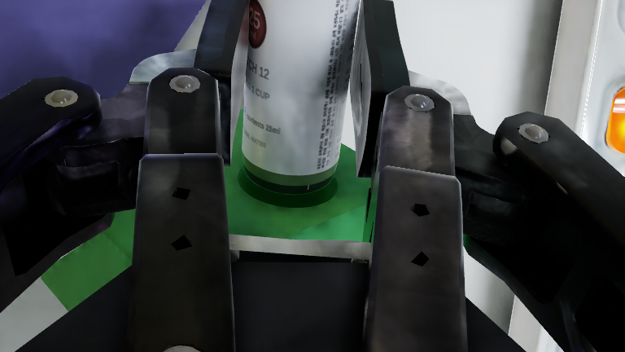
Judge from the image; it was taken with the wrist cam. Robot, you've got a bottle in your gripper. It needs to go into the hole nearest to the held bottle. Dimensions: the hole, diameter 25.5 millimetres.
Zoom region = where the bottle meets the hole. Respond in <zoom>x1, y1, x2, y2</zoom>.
<zoom>110, 0, 410, 300</zoom>
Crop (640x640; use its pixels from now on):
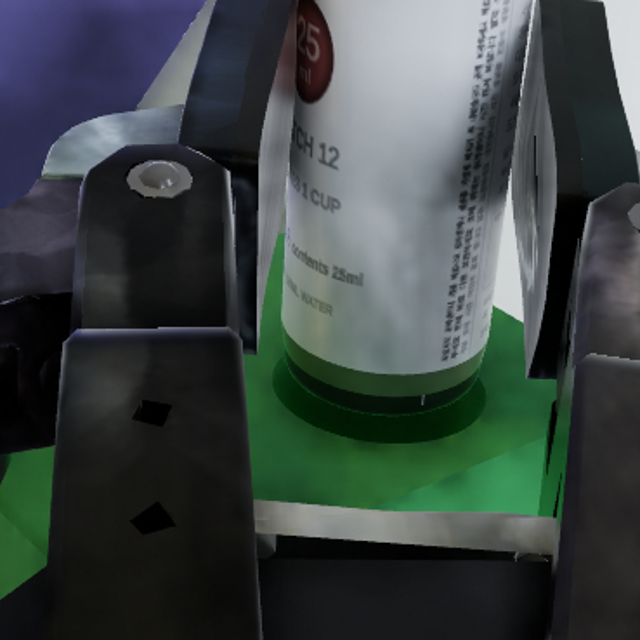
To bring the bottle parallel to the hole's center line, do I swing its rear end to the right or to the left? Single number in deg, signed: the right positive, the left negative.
1
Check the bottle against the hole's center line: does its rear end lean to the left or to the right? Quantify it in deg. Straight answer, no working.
Left, 1°
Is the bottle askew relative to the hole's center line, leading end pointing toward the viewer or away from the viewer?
Away
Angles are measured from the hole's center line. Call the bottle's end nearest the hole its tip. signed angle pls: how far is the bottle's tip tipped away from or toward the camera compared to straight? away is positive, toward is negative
+2°
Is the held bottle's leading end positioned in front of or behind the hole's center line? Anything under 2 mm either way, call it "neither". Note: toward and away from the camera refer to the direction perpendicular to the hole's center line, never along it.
neither
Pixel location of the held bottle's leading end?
[381, 371]
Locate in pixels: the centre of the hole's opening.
[379, 385]
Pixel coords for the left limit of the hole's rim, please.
[272, 372]
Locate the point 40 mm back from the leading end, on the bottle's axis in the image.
[410, 44]
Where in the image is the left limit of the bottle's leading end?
[285, 361]
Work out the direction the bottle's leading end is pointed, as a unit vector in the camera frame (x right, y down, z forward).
[-0.10, 0.85, 0.52]
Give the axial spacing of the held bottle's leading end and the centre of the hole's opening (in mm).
1.6 mm
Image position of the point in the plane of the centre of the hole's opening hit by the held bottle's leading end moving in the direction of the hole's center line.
[379, 382]
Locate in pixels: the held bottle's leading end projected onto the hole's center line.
[381, 373]
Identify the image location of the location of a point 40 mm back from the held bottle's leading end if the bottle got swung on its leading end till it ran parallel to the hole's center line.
[419, 41]
